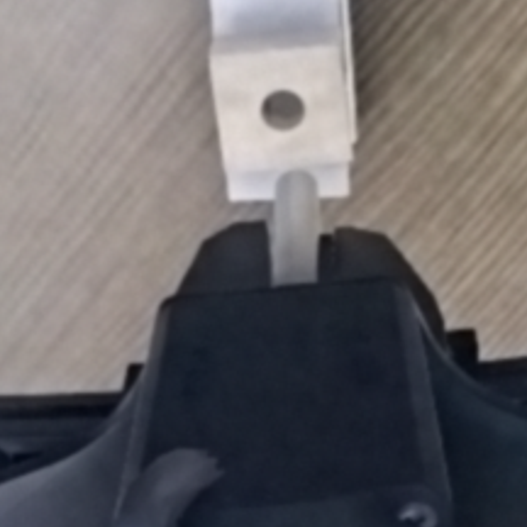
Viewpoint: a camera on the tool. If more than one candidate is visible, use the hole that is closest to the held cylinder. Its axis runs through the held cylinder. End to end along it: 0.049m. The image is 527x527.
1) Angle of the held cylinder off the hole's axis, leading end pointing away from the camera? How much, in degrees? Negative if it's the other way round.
-7
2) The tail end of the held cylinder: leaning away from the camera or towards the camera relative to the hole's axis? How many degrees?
away, 7°
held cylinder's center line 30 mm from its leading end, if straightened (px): (294, 261)
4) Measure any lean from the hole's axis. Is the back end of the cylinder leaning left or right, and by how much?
Right, 2°
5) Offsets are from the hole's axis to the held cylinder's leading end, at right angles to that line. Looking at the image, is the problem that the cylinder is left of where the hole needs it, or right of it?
It's right of it.
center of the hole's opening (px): (283, 111)
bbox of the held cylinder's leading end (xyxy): [274, 169, 318, 206]
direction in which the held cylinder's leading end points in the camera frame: [0.06, -0.41, 0.91]
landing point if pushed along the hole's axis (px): (297, 125)
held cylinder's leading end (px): (296, 188)
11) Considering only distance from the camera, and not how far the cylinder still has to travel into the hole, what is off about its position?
It is too far from the camera
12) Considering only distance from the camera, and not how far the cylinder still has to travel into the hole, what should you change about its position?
Move it closer to the camera
